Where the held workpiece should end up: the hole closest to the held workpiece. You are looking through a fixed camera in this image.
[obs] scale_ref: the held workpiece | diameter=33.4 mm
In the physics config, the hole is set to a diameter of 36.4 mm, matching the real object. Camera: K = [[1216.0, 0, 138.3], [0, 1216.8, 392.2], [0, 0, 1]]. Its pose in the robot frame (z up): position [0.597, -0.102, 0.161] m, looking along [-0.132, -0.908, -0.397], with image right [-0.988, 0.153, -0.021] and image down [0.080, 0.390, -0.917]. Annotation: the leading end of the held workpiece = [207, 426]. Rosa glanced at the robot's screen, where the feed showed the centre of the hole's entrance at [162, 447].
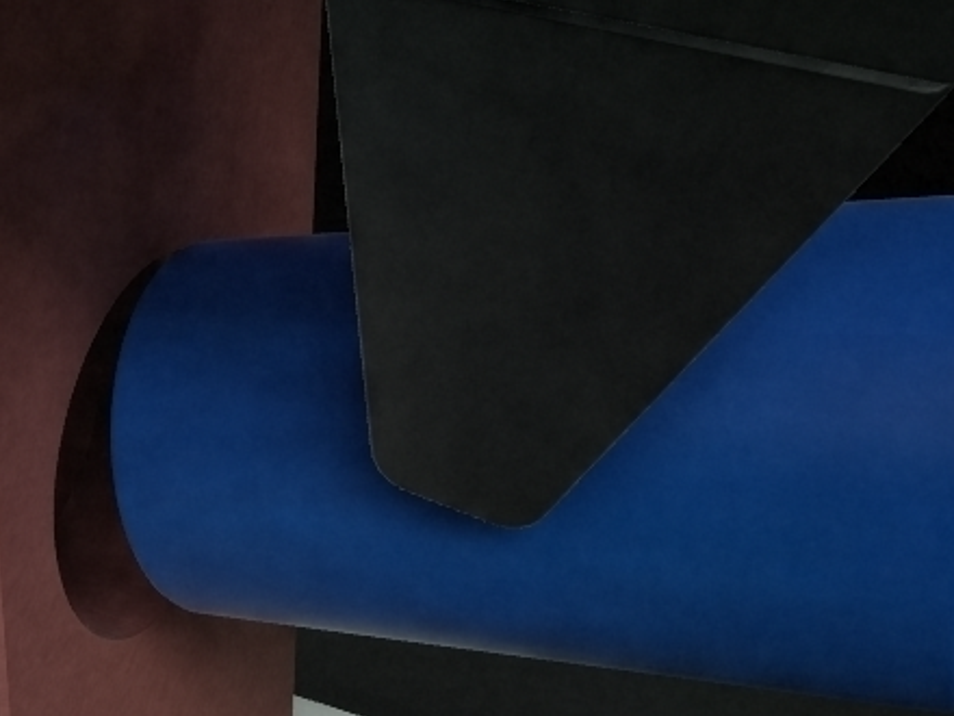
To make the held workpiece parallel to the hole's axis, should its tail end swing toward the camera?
No
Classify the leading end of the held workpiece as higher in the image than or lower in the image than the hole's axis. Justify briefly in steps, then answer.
Leading end at [207, 426], hole at [162, 447]
Gap along the axis ≈ 4.1 mm
Pushed straight in, it lands at [168, 417]
Its miss has a component of 30.0 px up in the image
Scale that way ≈ 10.74 px/mm
Offset = 30.0 / 10.74 = 2.8 mm
Final answer: Higher
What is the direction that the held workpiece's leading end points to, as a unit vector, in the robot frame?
[0.75, -0.63, -0.19]
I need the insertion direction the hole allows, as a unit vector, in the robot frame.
[0.78, -0.63, 0.00]
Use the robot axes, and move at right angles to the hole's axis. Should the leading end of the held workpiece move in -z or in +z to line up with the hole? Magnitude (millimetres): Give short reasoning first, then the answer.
Move down in the image ≈ 2.8 mm, along [0.30, 0.37, -0.88]
Move away from the camera ≈ 0.0 mm, along [-0.55, -0.68, -0.48]
z: 2.8 × -0.88 + 0.0 × -0.48 = -2.5 mm
Final answer: -z, 2.5 mm
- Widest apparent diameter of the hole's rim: 397 px
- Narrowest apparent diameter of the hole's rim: 176 px
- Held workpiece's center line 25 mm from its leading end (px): [477, 435]
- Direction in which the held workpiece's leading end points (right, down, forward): [-0.84, -0.02, 0.55]
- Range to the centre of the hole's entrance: 11.3 cm
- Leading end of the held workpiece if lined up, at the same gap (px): [201, 456]
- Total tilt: 11°
